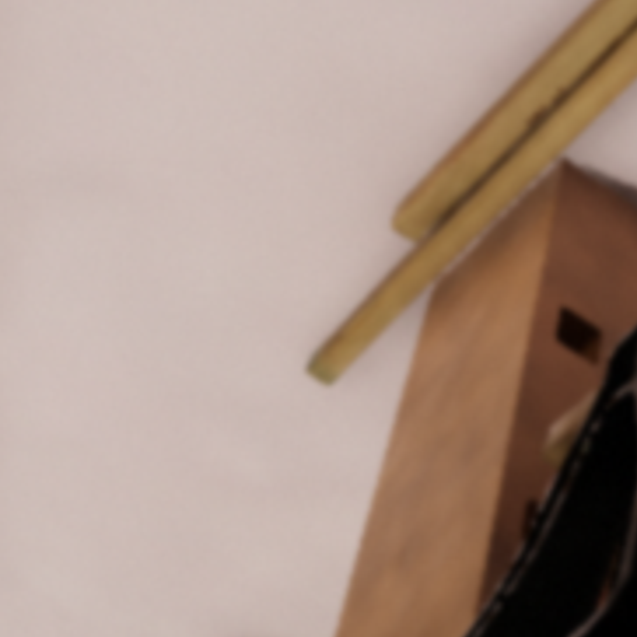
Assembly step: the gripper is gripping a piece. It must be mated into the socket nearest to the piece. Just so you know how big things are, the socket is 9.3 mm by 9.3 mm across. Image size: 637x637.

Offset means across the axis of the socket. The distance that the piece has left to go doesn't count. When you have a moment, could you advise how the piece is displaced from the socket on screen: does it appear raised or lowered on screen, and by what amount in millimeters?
Raised, 8 mm
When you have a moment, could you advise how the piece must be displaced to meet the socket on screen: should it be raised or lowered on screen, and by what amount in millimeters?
Lowered, 8 mm
